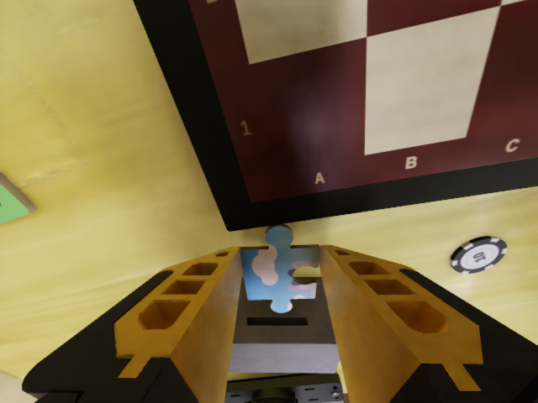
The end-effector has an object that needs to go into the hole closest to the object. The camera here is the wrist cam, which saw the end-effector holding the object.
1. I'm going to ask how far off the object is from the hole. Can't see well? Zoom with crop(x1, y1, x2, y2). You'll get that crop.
crop(180, 200, 370, 390)
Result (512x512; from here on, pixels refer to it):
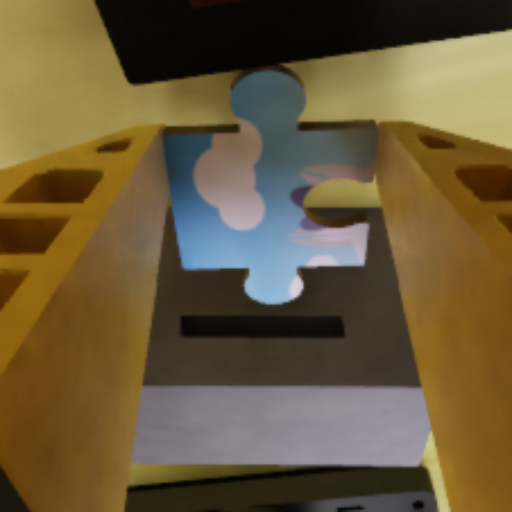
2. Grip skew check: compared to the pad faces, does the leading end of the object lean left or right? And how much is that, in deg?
Right, 1°
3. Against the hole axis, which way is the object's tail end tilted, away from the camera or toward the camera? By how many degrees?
Toward, 1°
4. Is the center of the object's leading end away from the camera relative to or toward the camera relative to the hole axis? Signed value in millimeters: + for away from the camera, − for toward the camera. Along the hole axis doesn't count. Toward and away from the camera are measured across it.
-3.7
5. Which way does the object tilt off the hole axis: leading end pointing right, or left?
Right
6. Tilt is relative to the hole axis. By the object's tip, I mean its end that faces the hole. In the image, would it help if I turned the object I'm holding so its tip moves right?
No
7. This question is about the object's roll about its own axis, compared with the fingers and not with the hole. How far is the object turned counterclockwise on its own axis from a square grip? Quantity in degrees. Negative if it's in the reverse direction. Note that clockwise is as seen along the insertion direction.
+1
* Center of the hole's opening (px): (261, 326)
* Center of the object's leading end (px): (273, 298)
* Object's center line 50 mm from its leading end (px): (269, 149)
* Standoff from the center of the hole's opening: 19.0 mm
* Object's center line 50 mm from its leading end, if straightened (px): (278, 147)
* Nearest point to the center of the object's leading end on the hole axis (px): (261, 283)
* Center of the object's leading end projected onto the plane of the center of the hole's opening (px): (272, 342)
